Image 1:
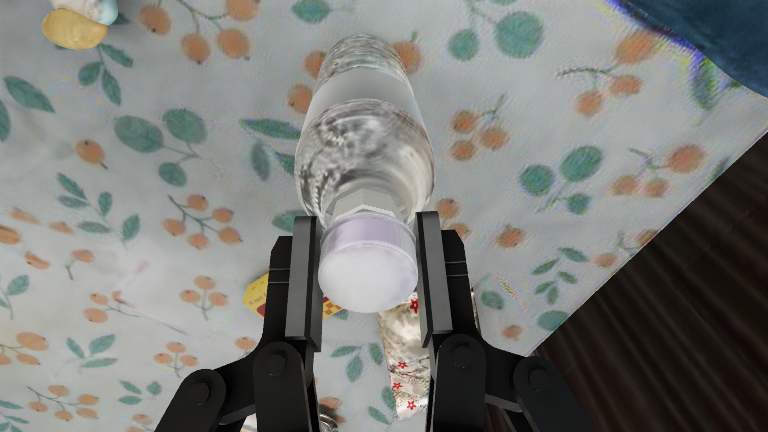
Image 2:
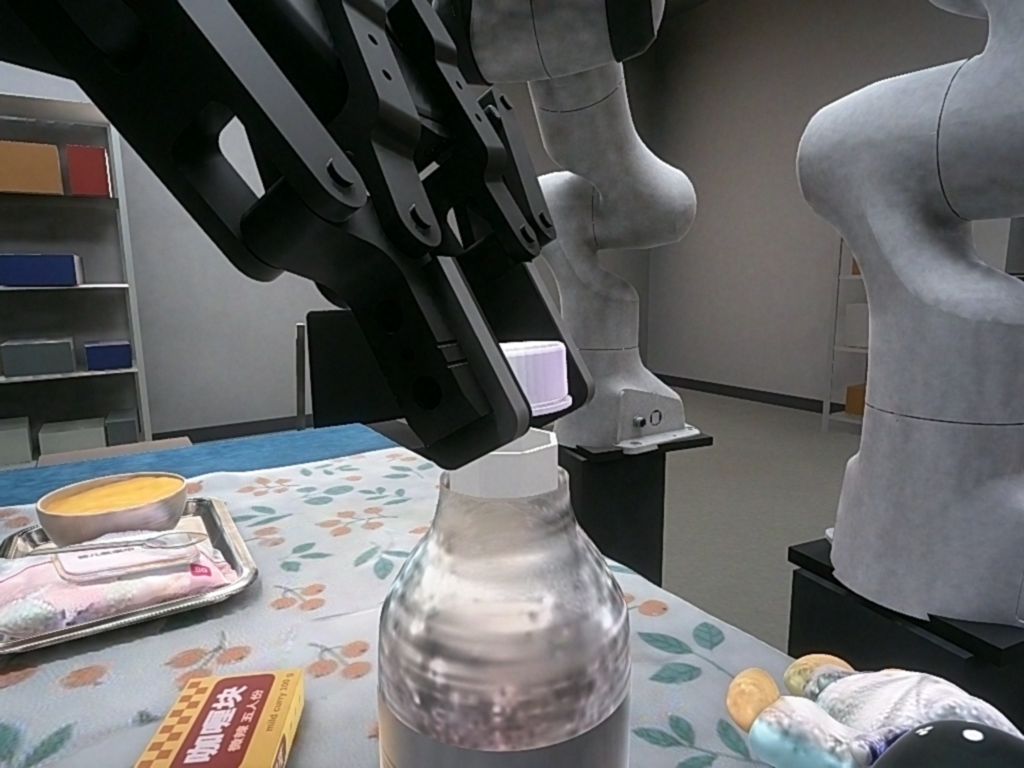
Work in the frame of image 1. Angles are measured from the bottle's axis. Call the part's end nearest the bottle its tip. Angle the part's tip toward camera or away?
away

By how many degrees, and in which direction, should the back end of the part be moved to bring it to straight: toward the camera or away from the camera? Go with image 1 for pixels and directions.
5°, toward the camera
